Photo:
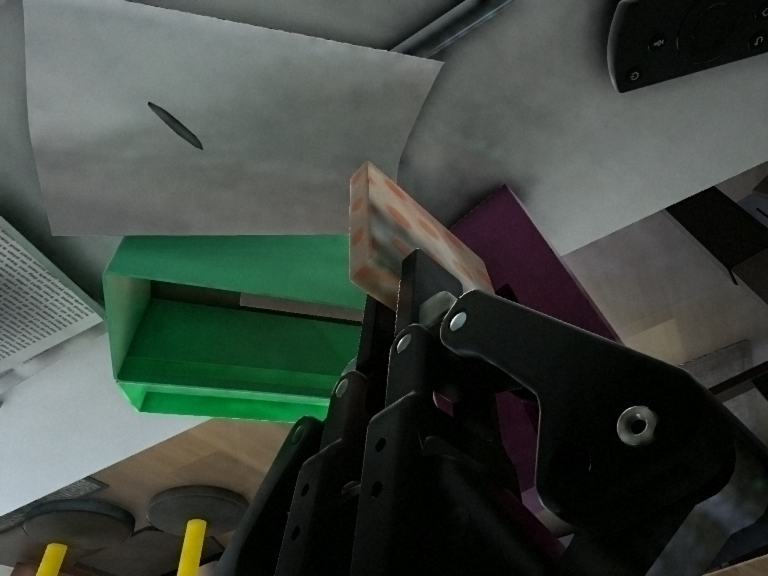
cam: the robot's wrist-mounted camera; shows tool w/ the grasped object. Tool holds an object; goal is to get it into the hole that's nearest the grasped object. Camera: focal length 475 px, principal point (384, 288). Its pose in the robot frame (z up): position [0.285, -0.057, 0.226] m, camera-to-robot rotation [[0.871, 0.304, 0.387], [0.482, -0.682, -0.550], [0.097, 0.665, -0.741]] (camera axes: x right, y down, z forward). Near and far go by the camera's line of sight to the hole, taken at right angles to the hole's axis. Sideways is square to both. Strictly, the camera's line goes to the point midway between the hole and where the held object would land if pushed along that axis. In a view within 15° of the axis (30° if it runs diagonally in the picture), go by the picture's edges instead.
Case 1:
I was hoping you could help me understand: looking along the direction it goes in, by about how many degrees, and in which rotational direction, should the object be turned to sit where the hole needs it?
3° counterclockwise
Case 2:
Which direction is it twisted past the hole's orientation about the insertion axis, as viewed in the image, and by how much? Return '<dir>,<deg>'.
clockwise,3
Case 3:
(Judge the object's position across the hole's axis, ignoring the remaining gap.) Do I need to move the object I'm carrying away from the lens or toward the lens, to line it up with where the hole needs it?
I need to move it toward the lens.
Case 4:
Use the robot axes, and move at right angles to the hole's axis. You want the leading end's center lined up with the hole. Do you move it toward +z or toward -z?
+z
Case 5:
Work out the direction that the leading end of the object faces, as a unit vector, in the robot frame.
[0.97, -0.22, 0.07]
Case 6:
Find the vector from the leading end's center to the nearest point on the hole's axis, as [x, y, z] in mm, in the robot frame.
[0.9, 2.7, 13.8]
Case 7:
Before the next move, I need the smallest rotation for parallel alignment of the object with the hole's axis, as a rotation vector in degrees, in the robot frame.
[1, 4, -5]
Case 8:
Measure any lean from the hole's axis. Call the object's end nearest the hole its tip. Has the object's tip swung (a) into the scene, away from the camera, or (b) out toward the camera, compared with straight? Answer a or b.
b
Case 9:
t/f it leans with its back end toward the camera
false
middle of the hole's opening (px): (520, 349)
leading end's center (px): (490, 316)
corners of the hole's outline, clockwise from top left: (478, 303), (508, 282), (578, 413), (537, 436)
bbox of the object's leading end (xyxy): [465, 260, 524, 387]
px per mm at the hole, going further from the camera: 1.9
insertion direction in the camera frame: [0.68, 0.50, 0.54]
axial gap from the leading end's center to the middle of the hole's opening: 12 mm
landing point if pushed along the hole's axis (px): (505, 328)
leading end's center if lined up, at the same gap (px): (505, 337)
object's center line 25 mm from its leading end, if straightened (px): (455, 287)
